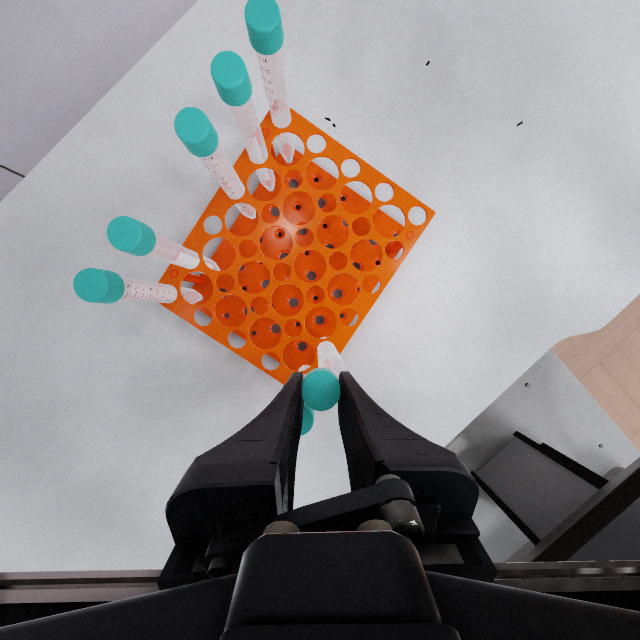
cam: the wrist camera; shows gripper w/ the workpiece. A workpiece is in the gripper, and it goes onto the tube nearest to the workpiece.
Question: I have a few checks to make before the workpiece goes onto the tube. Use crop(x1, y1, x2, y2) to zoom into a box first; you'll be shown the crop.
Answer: crop(270, 330, 370, 430)
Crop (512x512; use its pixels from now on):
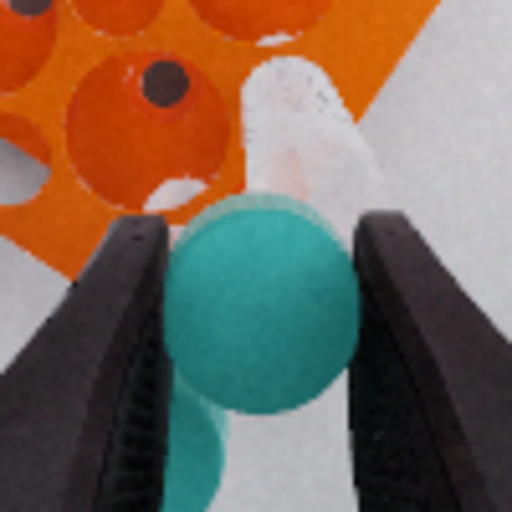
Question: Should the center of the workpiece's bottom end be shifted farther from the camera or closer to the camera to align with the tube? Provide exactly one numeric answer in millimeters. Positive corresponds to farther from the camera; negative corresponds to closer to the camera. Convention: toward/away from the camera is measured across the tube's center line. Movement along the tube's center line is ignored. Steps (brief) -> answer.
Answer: Leading end at (259, 290), tube at (318, 202)
Gap along the axis ≈ 10.7 mm
Pushed straight on, it lands at (257, 256)
Its miss has a component of 44.1 px farther from the camera
Scale that way ≈ 8.25 px/mm
Offset = 44.1 / 8.25 = 5.3 mm
Answer: -5.3
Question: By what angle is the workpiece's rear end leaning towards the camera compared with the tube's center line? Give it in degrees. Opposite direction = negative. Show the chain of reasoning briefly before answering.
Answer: If it were straight, the workpiece would be seen about 21° from end-on
It's seen about 12° from end-on
Its rear end leans 21 - 12 = 9° closer to the camera, so its leading end points farther from the camera
Answer: 9
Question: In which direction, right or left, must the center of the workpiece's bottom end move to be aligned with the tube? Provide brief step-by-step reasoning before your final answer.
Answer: Leading end at (259, 290), tube at (318, 202)
Gap along the axis ≈ 10.7 mm
Pushed straight on, it lands at (257, 256)
Its miss has a component of 68.1 px left
Scale that way ≈ 8.37 px/mm
Offset = 68.1 / 8.37 = 8.1 mm
Answer: Right
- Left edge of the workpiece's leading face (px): (162, 305)
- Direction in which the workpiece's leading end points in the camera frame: [-0.01, 0.11, 0.99]
